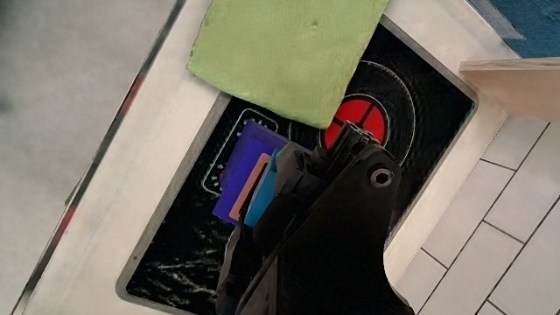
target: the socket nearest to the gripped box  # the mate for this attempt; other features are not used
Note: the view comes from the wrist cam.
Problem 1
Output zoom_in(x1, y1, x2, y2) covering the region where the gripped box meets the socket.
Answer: zoom_in(160, 60, 400, 300)
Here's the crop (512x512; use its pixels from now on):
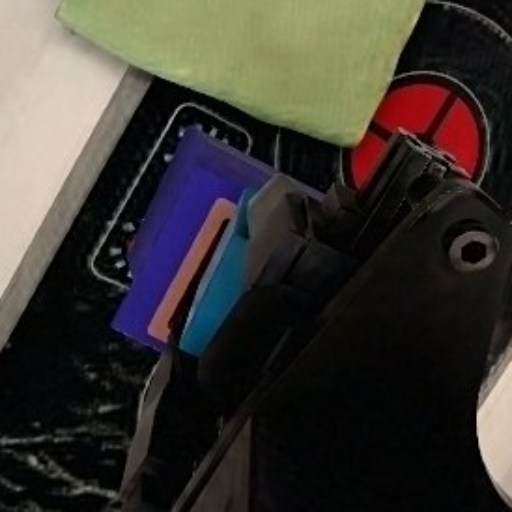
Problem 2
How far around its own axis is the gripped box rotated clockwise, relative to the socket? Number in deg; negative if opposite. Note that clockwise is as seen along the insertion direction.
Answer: -3
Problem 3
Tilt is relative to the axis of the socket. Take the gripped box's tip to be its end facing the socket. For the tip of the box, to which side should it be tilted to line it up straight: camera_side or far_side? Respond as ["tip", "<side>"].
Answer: ["tip", "far_side"]
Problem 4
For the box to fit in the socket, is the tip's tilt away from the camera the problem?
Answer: No
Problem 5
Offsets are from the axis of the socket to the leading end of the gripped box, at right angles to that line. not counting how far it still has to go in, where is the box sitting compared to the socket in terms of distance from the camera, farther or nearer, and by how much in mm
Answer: nearer, 13.2 mm
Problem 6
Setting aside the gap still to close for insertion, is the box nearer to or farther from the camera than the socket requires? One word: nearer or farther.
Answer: nearer
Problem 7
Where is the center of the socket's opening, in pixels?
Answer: x=254, y=303
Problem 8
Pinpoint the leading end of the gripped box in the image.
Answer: x=278, y=263
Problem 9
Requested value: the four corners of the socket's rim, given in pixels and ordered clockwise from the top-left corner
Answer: x=225, y=216, x=347, y=279, x=282, y=385, x=165, y=327
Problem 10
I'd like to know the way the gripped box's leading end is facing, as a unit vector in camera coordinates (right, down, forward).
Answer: [0.07, -0.35, 0.93]
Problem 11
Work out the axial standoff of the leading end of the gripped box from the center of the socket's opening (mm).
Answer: 4.9 mm
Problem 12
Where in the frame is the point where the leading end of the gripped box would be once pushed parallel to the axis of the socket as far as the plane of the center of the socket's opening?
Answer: x=278, y=256
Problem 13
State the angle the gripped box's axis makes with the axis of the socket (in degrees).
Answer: 6°
